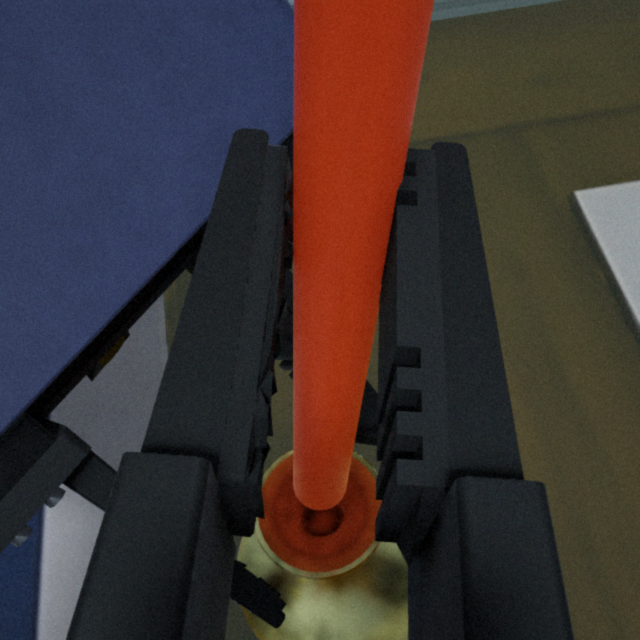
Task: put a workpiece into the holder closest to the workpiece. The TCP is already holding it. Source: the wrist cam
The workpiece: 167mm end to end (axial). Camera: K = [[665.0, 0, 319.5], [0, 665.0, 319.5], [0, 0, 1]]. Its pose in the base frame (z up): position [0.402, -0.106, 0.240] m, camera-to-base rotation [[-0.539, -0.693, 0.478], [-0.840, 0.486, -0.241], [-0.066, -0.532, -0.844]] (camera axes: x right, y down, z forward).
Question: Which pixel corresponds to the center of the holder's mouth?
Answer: [319, 506]
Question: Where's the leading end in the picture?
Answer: [319, 485]
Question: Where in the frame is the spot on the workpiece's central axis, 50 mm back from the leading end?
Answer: [329, 375]
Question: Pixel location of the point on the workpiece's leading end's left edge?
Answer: [293, 490]
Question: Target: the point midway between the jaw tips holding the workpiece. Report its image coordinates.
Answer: [345, 194]
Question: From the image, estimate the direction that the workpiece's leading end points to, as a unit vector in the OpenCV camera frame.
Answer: [-0.03, 0.55, 0.83]
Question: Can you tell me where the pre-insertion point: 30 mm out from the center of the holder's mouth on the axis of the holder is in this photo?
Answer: [310, 466]
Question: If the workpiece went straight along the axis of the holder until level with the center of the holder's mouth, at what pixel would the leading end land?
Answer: [326, 519]
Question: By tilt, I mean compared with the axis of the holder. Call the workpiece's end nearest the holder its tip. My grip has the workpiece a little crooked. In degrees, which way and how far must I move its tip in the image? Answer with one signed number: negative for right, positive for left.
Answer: -6°
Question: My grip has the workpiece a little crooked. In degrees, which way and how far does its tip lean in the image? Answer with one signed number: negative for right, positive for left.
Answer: 6°
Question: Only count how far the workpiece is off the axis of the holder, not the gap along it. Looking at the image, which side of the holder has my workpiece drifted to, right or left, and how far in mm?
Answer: Right, 1.1 mm
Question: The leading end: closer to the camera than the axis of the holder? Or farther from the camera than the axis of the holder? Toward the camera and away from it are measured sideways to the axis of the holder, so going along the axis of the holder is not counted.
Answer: Closer
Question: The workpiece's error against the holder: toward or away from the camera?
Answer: Toward
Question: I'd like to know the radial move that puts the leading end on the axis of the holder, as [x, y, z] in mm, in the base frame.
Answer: [3.8, -0.3, 0.0]
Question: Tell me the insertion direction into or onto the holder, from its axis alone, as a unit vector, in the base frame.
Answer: [0.00, 0.00, -1.00]
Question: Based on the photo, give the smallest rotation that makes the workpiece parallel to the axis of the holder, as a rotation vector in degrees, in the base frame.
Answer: [-5, 2, 0]
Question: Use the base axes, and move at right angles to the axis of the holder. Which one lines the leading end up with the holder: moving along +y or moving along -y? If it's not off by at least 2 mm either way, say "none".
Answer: none
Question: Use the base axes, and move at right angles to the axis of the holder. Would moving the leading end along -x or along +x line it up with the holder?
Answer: +x
